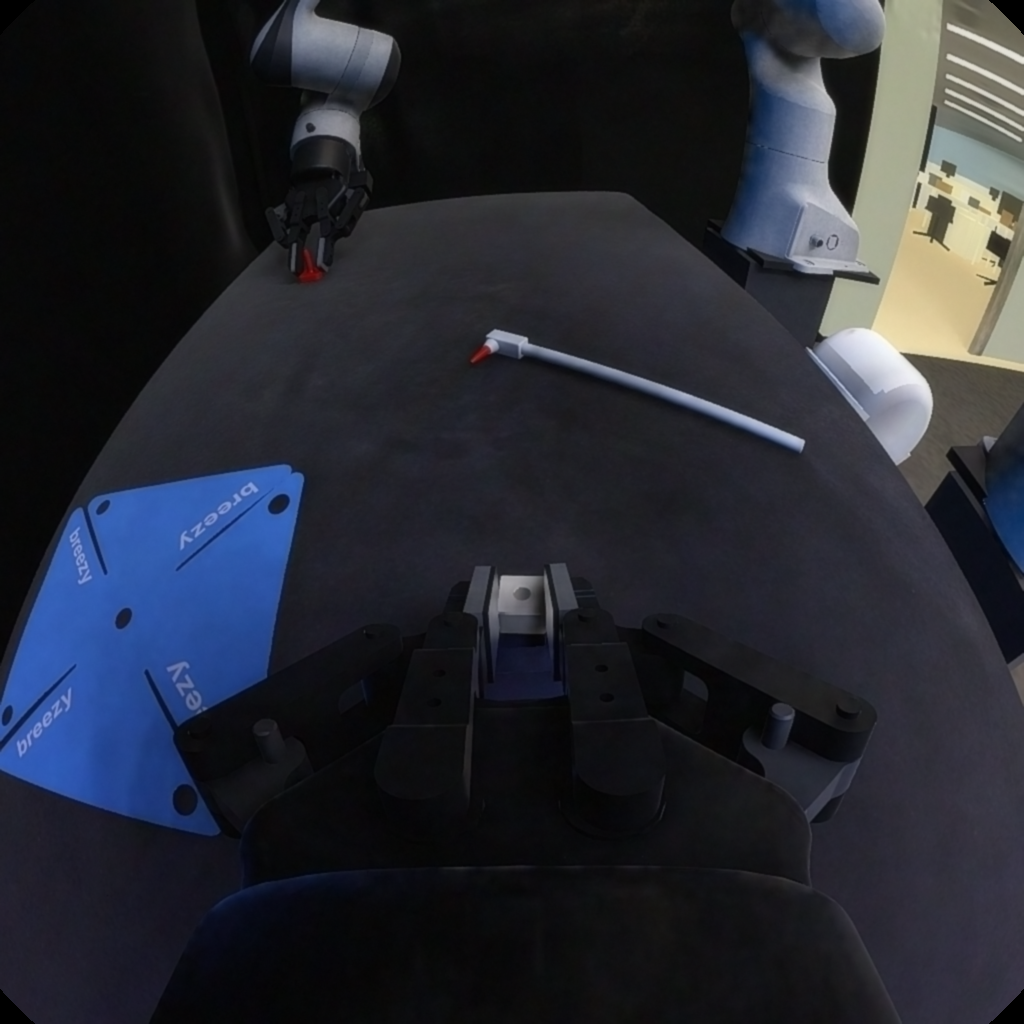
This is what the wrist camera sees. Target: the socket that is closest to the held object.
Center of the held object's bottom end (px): (523, 614)
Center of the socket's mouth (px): (519, 624)
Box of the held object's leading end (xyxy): [497, 595, 547, 634]
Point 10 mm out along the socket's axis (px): (518, 611)
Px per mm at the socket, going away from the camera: 2.5
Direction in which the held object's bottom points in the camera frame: [0.06, 0.75, 0.66]
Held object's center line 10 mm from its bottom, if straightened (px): (522, 600)
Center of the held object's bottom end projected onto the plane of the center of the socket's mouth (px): (523, 618)
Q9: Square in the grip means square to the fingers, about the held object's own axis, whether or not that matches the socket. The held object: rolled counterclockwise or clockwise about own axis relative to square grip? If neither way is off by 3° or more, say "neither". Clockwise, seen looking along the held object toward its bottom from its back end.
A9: Clockwise
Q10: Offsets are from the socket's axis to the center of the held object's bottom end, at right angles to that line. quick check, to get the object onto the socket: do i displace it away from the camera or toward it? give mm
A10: toward the camera, 2.7 mm
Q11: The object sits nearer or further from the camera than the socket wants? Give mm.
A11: Further, 2.7 mm.
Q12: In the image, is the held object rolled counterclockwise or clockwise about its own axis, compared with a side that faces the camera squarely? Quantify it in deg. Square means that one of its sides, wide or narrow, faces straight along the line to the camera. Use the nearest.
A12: Clockwise, 6°
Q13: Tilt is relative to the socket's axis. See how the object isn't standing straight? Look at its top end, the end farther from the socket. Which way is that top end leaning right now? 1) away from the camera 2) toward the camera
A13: 1
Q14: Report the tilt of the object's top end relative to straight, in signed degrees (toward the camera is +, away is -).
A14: -8°
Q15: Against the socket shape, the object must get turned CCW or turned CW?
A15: CCW
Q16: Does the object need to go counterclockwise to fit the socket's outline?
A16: Yes
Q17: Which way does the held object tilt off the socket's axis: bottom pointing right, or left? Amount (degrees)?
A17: 0°
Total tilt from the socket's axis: 8°
